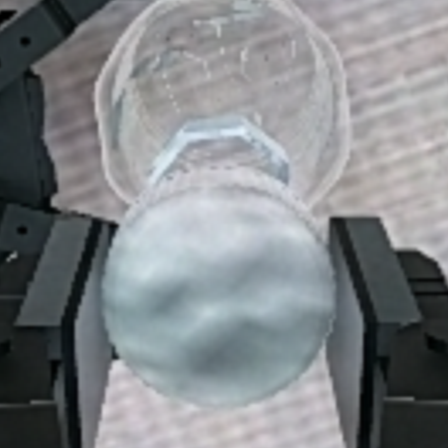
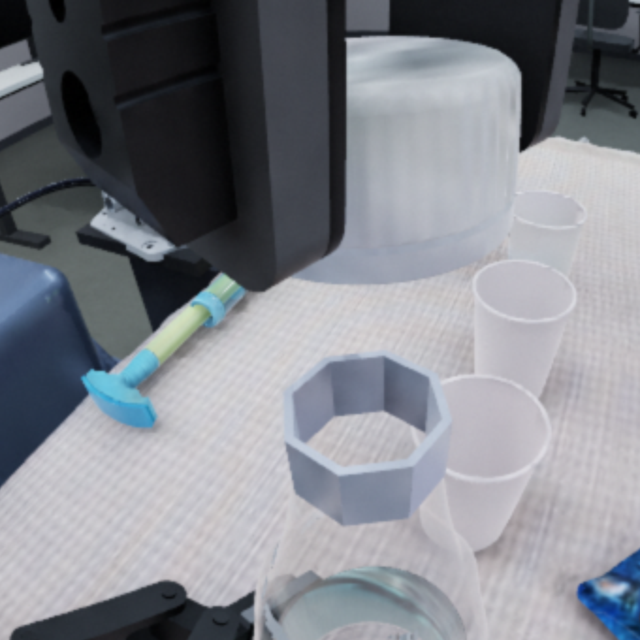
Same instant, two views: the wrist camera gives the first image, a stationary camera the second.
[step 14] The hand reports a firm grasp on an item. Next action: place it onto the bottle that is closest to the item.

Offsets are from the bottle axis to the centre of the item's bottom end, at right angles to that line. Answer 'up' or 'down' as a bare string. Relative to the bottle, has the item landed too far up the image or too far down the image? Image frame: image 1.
down
